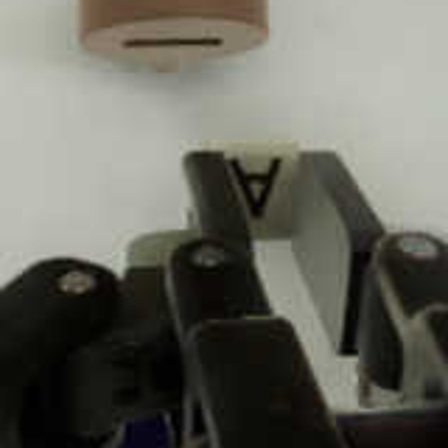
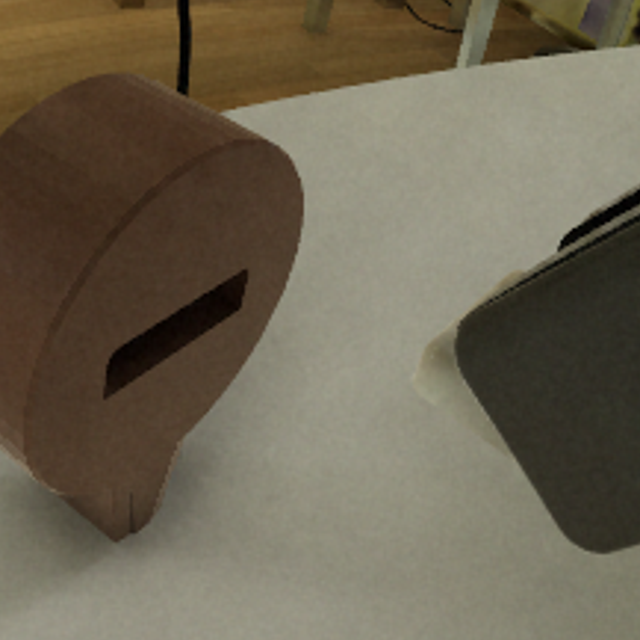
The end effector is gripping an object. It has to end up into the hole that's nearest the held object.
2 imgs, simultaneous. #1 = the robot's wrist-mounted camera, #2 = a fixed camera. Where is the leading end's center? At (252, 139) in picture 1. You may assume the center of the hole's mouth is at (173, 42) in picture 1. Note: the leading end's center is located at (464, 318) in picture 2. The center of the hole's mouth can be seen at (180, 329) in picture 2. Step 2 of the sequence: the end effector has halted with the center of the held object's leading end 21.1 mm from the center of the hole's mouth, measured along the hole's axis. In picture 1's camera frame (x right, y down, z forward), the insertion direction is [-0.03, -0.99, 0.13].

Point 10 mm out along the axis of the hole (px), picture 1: (176, 91)
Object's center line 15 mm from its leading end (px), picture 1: (255, 218)
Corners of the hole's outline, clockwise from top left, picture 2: (108, 354), (251, 265), (240, 309), (102, 401)
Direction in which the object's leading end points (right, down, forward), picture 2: [-0.74, -0.57, 0.36]
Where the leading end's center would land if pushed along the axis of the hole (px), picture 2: (282, 205)
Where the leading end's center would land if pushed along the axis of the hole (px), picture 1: (246, 30)

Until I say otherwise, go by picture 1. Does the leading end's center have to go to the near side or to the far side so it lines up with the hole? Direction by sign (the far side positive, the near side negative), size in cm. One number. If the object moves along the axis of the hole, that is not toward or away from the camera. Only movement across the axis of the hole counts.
+0.68

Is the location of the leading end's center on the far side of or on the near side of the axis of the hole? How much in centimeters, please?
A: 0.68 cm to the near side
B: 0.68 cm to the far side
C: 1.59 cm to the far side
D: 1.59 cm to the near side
A

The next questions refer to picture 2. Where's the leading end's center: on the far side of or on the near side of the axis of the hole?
Far side

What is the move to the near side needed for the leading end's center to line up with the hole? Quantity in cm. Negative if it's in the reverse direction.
+0.46
